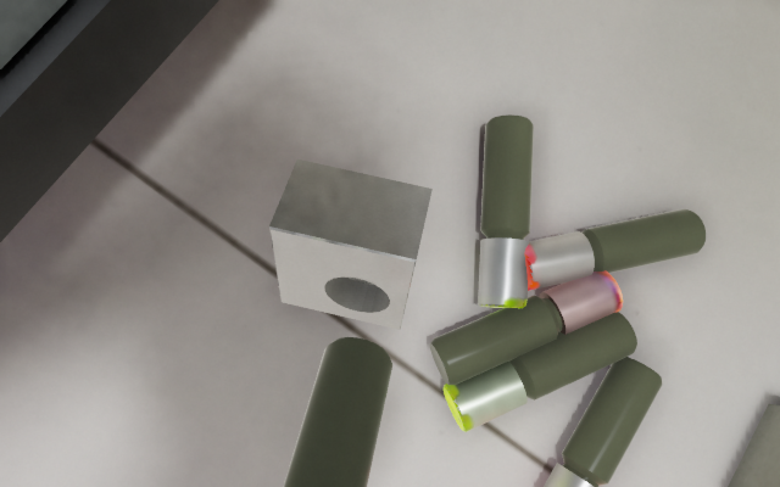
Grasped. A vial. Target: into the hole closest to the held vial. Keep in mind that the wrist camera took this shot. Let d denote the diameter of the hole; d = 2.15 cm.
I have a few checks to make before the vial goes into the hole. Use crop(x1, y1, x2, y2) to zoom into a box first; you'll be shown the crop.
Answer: crop(200, 97, 590, 487)
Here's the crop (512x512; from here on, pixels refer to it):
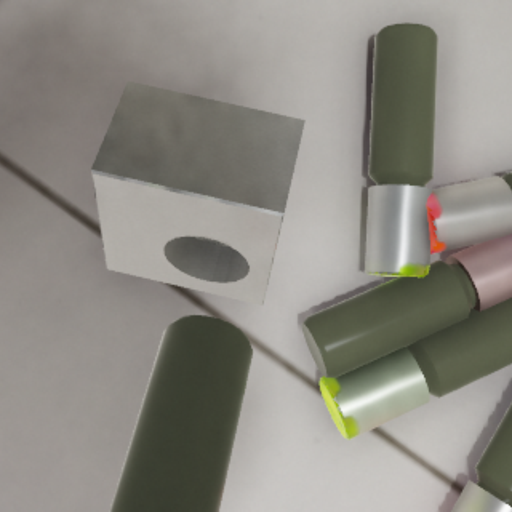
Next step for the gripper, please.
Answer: Tilt the vial's back end 5 deg farther from the camera, pivoting on its leading end. Shift the vial 5 mm left and 10 mm farther from the camera. Then slide it straight in.
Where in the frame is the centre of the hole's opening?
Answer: (206, 260)
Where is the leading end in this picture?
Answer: (210, 336)
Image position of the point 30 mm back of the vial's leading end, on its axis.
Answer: (175, 472)
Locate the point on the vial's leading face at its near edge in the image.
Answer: (216, 315)
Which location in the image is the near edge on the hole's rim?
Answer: (211, 239)
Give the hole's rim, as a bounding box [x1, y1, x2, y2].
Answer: [163, 236, 249, 282]
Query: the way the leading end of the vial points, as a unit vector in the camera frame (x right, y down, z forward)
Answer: [0.19, -0.76, 0.63]
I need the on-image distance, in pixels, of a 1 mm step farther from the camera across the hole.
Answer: 1.9
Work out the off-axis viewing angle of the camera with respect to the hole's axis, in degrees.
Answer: 62 deg
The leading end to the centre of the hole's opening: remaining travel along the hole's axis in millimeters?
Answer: 23 mm
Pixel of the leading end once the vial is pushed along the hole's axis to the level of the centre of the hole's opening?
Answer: (233, 247)
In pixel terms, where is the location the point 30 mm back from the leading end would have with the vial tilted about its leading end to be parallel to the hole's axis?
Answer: (173, 476)
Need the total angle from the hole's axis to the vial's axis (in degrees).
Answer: 5 deg
